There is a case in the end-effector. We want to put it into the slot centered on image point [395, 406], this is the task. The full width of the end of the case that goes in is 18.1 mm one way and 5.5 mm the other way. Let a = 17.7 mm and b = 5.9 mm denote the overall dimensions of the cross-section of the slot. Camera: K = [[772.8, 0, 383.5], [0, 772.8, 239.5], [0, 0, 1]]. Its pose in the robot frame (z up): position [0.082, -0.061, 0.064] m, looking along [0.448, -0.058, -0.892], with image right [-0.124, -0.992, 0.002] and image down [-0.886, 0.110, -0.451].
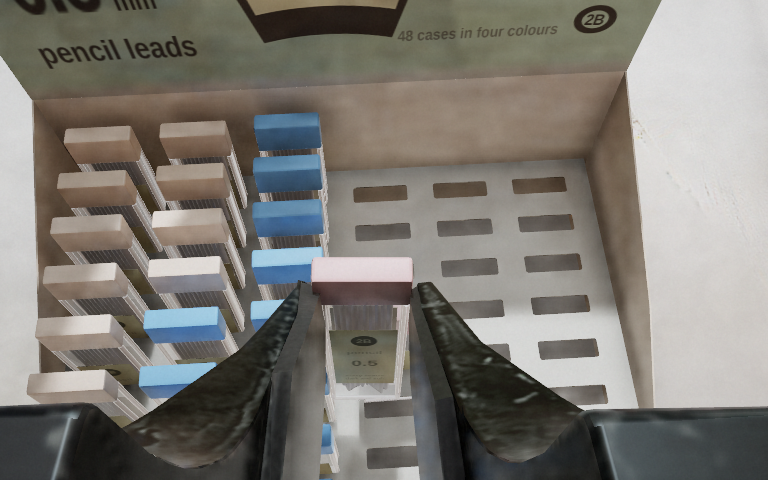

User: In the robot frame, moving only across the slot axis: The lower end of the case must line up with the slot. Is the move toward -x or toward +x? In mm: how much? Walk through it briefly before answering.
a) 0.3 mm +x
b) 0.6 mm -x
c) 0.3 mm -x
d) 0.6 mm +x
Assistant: Move to the right ≈ 8.1 mm, along [-0.12, -0.99, 0.00]
Move toward the bottom of the picture ≈ -0.4 mm, along [-0.99, 0.12, 0.00]
x: 8.1 × -0.12 + -0.4 × -0.99 = -0.6 mm
So: b
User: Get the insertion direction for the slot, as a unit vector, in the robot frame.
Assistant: [0.00, 0.00, -1.00]
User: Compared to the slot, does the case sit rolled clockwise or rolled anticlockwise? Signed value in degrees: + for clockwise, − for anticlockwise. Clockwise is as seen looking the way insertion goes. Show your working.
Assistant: Across its leading end, its midline runs from (331, 390) to (399, 390)
Matched to the slot, that would run from (331, 392) to (399, 388)
So it's rolled about 3° clockwise
So: 3
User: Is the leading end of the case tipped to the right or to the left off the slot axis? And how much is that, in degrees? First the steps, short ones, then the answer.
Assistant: Leading end at (365, 390)
50 mm back along its center line: (363, 318)
If it were straight, that would be at (360, 322)
The difference has a component of 2.6 px to the right
At about 4.86 px/mm, that's 2.6 / 4.86 = 0.5 mm
Its back end leans asin(0.5 / 50) = 1° that way, so its leading end points to the left
So: 1° left
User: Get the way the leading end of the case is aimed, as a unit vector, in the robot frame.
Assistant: [-0.02, 0.01, -1.00]
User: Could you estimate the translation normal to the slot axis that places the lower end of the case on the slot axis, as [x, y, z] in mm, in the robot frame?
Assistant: [-0.6, -8.0, 0.0]
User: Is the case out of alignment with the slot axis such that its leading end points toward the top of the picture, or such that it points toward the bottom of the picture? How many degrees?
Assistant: 1° down
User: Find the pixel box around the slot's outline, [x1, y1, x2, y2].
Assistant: [364, 395, 426, 418]
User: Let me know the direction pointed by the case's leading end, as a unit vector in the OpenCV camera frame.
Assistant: [-0.01, 0.47, 0.88]
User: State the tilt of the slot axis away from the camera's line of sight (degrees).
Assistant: 15
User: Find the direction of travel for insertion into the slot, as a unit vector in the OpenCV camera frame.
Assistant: [0.00, 0.45, 0.89]
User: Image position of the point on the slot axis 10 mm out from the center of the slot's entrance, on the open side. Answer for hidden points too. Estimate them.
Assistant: (395, 397)
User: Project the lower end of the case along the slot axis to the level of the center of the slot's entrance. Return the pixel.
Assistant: (366, 408)
